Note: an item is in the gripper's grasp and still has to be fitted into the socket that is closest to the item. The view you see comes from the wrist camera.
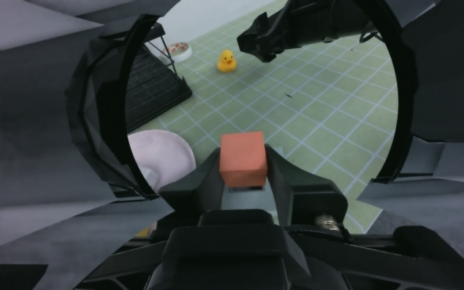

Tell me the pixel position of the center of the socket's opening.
(245, 174)
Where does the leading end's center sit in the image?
(245, 169)
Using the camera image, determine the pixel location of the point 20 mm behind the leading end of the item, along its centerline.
(243, 159)
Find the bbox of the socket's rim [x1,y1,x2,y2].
[230, 160, 263, 191]
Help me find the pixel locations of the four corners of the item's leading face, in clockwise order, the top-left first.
(227, 154), (261, 152), (265, 186), (226, 187)
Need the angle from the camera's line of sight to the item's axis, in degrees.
26
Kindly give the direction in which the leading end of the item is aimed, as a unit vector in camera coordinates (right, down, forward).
[0.14, 0.57, 0.81]
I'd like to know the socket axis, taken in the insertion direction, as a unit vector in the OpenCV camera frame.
[0.14, 0.54, 0.83]
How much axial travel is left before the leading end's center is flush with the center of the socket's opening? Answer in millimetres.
Hard to tell from this far: roughly 14 to 33 mm. A closer look would settle it.
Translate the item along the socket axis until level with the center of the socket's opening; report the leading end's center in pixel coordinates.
(246, 179)
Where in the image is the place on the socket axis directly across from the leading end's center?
(244, 164)
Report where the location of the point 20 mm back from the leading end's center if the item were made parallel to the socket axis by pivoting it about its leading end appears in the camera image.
(243, 159)
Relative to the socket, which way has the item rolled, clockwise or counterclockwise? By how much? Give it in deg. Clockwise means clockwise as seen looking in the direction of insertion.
1 degree clockwise
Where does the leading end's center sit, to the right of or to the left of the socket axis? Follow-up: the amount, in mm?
0 mm
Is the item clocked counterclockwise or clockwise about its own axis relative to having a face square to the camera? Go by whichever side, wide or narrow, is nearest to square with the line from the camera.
Clockwise
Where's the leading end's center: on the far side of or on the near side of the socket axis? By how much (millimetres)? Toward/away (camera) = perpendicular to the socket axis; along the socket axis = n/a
5 mm to the near side
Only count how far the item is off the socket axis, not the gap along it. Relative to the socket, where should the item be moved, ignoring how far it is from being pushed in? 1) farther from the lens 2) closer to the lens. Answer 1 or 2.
1
